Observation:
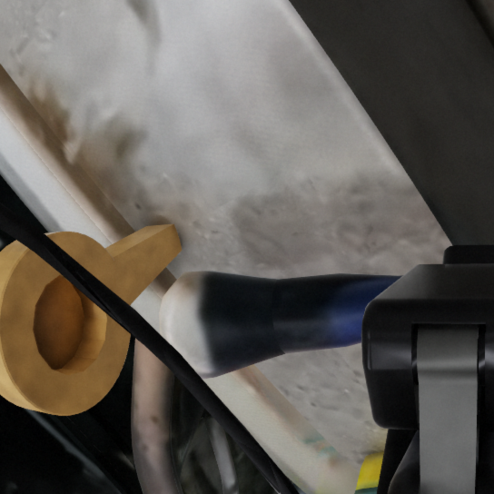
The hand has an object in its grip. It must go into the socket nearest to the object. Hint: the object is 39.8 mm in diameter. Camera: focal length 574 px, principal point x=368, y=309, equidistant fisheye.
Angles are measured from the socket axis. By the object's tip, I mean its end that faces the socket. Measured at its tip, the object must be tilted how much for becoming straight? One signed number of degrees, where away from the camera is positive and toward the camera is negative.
+11°
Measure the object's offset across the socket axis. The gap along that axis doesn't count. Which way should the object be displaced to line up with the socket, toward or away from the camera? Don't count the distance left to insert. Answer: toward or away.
toward
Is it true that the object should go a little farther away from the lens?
No
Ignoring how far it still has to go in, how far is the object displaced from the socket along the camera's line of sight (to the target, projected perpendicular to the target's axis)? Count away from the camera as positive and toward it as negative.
+11.8 mm
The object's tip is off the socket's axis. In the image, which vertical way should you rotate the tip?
Up
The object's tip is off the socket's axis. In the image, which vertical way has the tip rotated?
Down
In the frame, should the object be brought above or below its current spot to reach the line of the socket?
Below
